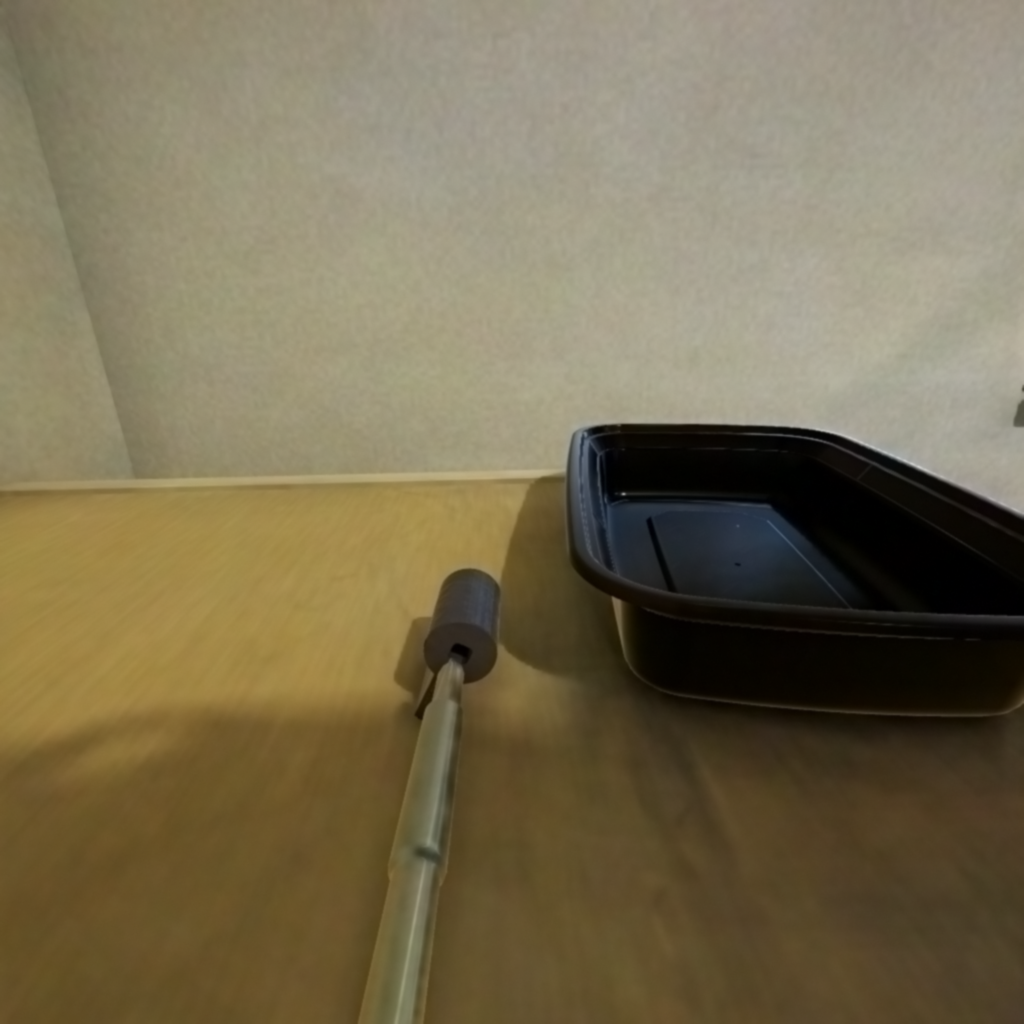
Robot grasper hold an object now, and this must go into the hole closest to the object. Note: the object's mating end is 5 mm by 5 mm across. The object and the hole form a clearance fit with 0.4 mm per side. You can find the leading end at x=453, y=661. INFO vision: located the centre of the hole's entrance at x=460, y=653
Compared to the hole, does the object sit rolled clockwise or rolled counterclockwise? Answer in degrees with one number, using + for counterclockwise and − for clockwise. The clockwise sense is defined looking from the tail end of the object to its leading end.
-14

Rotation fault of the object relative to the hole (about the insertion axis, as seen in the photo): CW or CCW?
CW

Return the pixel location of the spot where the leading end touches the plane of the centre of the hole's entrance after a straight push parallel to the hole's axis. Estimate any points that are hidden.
x=459, y=626

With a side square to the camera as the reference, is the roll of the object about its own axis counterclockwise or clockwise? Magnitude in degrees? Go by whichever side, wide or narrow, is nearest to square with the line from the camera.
Clockwise, 33°

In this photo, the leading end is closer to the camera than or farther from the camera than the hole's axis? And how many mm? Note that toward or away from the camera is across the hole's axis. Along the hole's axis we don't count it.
Closer, 8 mm

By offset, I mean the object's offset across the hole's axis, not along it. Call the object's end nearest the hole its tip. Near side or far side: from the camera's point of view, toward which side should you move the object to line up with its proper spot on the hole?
Far side

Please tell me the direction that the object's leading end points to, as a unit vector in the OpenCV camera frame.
[-0.02, -0.21, 0.98]

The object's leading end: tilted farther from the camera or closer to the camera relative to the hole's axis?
Farther

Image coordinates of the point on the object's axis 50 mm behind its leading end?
x=424, y=829

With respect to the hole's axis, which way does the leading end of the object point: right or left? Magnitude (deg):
Left, 1°

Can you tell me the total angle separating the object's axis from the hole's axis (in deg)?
9°
